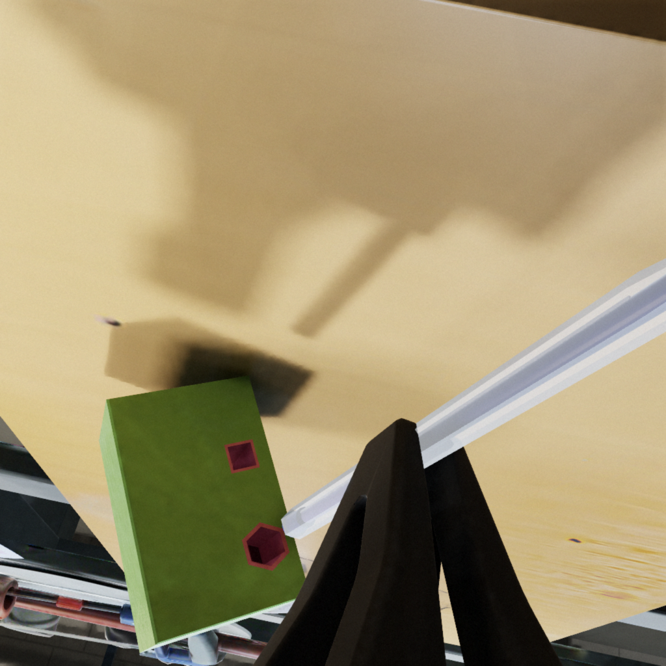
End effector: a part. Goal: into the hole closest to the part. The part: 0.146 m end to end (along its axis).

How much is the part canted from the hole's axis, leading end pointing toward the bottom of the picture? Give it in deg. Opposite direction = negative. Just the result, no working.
1
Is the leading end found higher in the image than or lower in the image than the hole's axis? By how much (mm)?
higher, 1.3 mm
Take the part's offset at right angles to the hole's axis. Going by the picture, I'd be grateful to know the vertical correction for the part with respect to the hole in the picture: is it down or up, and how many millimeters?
Down, 1.3 mm
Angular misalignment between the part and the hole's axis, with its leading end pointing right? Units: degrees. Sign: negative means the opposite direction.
-4
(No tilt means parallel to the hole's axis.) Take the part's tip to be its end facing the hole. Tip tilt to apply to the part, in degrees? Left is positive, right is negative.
-4°
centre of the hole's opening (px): (265, 546)
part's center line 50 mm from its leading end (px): (379, 473)
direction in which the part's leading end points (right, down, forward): [-0.40, 0.44, 0.80]
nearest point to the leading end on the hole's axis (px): (286, 531)
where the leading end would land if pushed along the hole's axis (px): (272, 541)
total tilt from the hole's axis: 4°
